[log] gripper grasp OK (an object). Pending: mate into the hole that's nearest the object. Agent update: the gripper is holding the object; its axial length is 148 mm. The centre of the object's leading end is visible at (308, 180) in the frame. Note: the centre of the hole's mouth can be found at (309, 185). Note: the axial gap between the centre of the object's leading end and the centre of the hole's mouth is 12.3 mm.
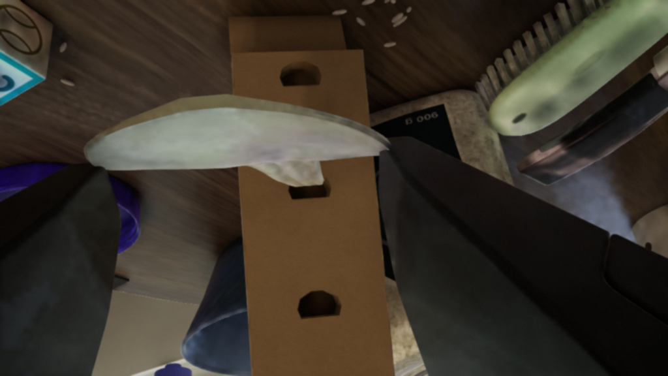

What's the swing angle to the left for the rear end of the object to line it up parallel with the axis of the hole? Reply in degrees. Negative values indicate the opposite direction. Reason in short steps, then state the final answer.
Leading end at (308, 180)
50 mm back along its center line: (295, 171)
If it were straight, that would be at (330, 147)
The difference has a component of 34.8 px to the left
At about 3.94 px/mm, that's 34.8 / 3.94 = 8.8 mm
Its rear end leans asin(8.8 / 50) = 10° that way, so its leading end points to the right
So: -10

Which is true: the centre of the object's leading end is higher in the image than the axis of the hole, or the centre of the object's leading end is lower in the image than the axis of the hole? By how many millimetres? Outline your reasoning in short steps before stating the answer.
Leading end at (308, 180), hole at (309, 185)
Gap along the axis ≈ 12.3 mm
Pushed straight in, it lands at (305, 186)
Its miss has a component of 1.3 px toward the bottom of the picture
Scale that way ≈ 2.81 px/mm
Offset = 1.3 / 2.81 = 0.5 mm
So: 0.5 mm lower

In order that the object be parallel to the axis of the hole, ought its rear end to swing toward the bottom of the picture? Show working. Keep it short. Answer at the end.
Leading end at (308, 180)
50 mm back along its center line: (295, 171)
If it were straight, that would be at (330, 147)
The difference has a component of 24.3 px toward the bottom of the picture
At about 3.89 px/mm, that's 24.3 / 3.89 = 6.2 mm
Its rear end leans asin(6.2 / 50) = 7° that way, so its leading end points toward the top of the picture
So: no
